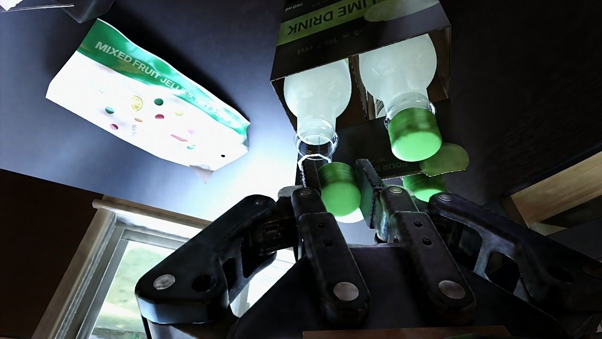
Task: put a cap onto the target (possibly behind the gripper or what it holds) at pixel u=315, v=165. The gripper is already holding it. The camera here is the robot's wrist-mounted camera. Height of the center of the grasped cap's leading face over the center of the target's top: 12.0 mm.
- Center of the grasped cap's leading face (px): (334, 180)
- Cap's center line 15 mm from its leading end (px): (338, 196)
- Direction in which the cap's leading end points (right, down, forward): [-0.05, -0.52, 0.85]
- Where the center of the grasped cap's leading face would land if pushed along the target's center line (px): (333, 164)
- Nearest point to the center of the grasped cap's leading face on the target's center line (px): (314, 181)
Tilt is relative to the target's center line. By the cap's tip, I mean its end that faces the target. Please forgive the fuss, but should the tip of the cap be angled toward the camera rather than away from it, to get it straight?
Yes
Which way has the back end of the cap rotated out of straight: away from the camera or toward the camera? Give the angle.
Toward the camera, 20°
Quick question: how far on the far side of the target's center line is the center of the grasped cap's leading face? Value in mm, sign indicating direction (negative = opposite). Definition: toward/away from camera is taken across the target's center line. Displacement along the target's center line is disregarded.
-1.0
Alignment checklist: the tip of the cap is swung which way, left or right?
left
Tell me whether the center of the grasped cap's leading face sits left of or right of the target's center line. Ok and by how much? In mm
Right, 10.8 mm
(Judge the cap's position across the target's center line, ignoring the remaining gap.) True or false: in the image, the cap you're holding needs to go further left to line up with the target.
True
